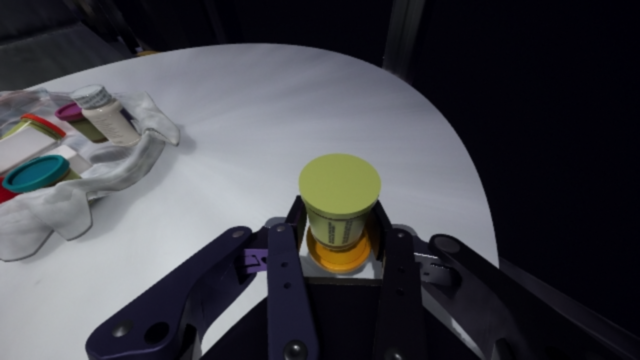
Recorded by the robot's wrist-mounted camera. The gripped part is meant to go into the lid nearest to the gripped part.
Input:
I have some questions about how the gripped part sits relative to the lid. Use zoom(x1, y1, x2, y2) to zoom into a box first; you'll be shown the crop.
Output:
zoom(260, 150, 410, 300)
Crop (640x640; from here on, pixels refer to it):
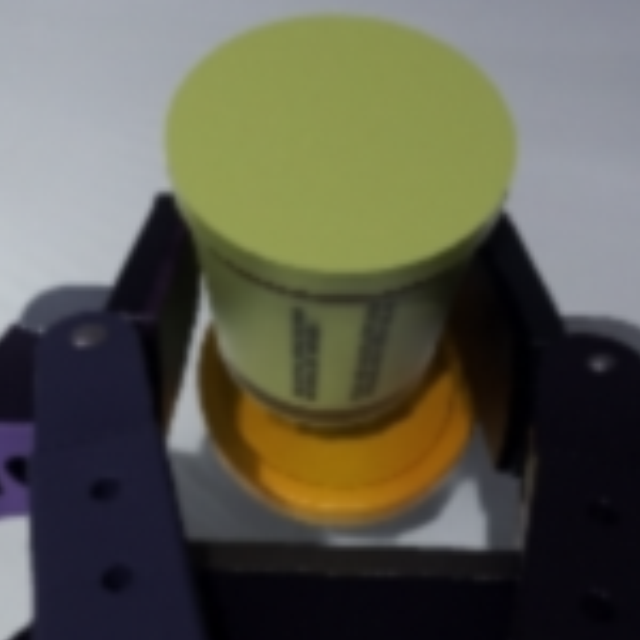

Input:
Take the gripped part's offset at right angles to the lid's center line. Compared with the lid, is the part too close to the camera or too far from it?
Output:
Too far

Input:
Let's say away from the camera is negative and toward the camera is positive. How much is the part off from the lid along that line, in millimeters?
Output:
-3.3 mm

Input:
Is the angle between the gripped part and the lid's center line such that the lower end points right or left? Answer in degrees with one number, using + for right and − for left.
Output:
-1

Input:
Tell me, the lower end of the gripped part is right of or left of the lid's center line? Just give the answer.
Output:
Left

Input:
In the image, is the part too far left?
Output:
Yes

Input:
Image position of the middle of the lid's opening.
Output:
(336, 366)

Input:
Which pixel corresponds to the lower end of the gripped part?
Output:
(324, 326)

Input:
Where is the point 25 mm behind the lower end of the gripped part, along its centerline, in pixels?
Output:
(329, 243)

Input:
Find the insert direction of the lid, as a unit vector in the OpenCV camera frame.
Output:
[0.05, 0.66, 0.75]

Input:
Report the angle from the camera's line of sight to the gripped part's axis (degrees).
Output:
30

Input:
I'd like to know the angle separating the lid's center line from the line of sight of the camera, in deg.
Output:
26

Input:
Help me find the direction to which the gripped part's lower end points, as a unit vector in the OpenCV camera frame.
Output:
[0.03, 0.68, 0.73]

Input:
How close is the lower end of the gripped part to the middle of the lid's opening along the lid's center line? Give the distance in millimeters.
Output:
8.2 mm

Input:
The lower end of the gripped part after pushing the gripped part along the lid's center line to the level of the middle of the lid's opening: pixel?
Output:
(324, 348)
